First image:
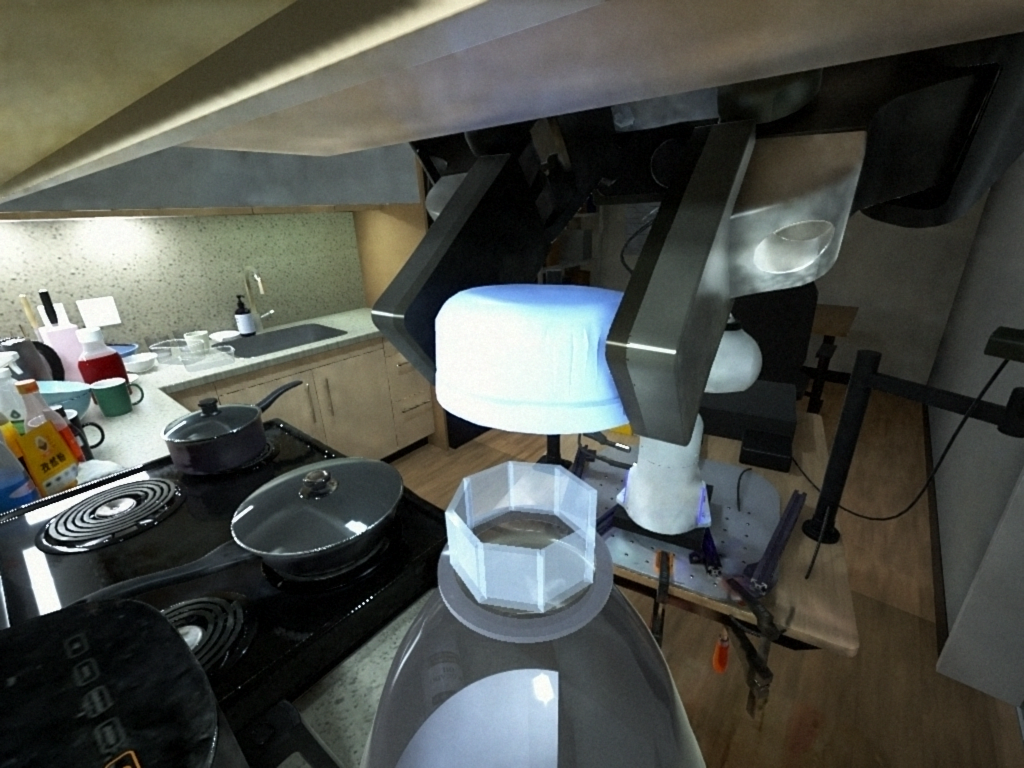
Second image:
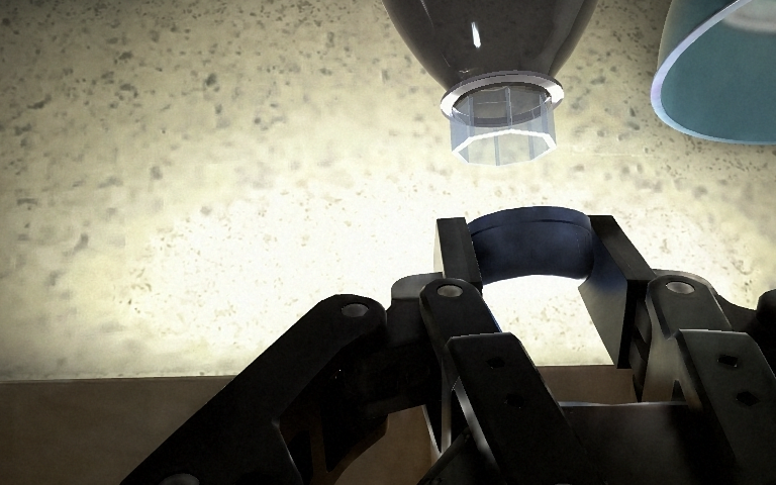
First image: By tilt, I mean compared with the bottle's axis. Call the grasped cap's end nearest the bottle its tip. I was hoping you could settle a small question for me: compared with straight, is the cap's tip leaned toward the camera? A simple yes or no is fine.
Yes
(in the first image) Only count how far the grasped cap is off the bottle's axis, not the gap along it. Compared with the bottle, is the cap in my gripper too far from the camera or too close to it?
It's too close to the camera.
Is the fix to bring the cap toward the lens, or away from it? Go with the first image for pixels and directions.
Away from the lens, 1 mm.
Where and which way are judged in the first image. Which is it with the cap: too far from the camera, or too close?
Too close to the camera, 1 mm.
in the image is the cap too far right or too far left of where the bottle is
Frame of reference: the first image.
too far right
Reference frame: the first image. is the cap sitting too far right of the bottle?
yes
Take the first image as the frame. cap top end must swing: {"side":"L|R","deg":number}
{"side":"L","deg":3}
